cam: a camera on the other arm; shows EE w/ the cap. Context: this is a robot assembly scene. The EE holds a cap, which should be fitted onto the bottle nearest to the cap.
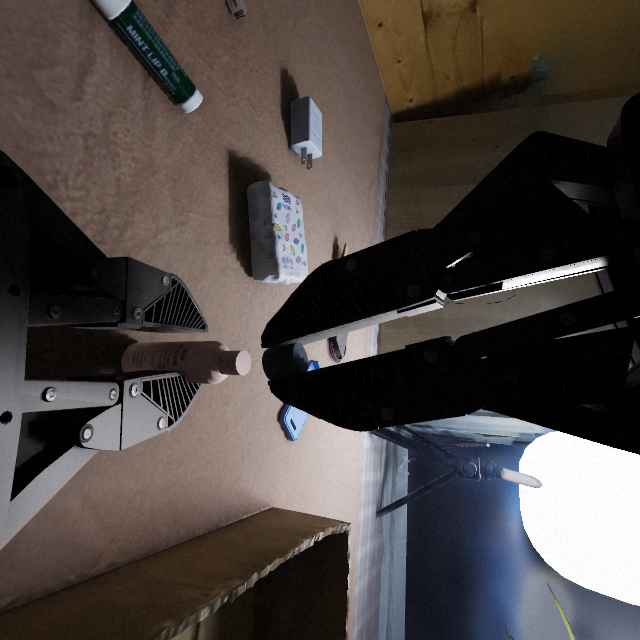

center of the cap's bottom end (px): (271, 365)
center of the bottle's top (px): (243, 362)
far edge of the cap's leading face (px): (279, 365)
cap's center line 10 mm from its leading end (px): (290, 360)
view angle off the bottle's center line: 52°
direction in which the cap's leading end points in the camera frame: [-0.89, 0.26, 0.37]
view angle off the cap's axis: 59°
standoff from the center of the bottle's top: 16 mm
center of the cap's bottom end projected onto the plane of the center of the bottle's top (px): (241, 364)
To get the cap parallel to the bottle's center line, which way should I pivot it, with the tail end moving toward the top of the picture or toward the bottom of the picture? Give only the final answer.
down
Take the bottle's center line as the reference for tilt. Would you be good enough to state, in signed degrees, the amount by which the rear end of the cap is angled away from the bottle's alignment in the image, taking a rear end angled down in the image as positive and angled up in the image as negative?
-13°
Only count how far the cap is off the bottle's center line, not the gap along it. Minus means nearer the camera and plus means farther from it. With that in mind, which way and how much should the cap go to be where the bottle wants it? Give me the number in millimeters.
+2 mm
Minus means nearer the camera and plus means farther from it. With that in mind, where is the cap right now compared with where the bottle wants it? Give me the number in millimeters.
-2 mm
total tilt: 13°
